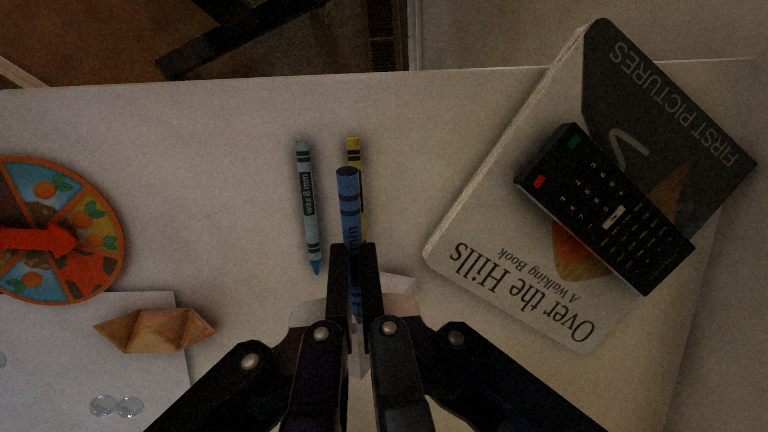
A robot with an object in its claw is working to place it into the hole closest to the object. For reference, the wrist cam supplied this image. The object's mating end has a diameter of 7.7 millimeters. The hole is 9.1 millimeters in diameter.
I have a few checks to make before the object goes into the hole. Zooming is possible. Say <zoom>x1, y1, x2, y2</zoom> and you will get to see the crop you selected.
<zoom>320, 260, 420, 360</zoom>
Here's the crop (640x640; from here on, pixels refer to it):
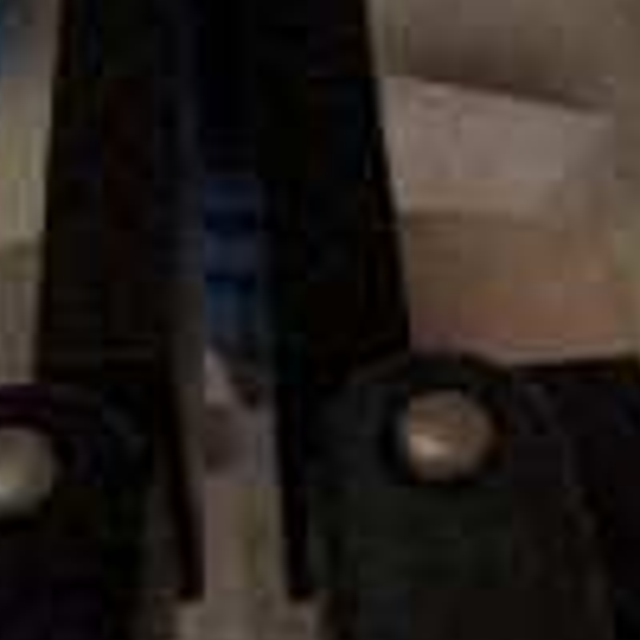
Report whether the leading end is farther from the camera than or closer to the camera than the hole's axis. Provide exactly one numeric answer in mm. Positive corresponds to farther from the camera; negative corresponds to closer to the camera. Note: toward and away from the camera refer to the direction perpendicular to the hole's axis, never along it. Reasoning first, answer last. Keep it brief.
Leading end at [254, 400], hole at [197, 440]
Gap along the axis ≈ 2.8 mm
Pushed straight in, it lands at [257, 430]
Its miss has a component of 1.8 px farther from the camera
Scale that way ≈ 7.77 px/mm
Offset = 1.8 / 7.77 = 0.2 mm
So: 0.2
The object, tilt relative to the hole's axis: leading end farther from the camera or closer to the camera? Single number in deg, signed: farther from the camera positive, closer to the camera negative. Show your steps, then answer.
If it were straight, the object would be seen about 55° from end-on
It's seen about 36° from end-on
Its back end leans 55 - 36 = 19° closer to the camera, so its leading end points farther from the camera
So: 19
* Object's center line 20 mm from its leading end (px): [240, 233]
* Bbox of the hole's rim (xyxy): [140, 405, 254, 477]
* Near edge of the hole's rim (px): [199, 476]
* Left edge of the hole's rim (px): [140, 448]
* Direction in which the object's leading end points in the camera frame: [0.01, 0.82, 0.57]
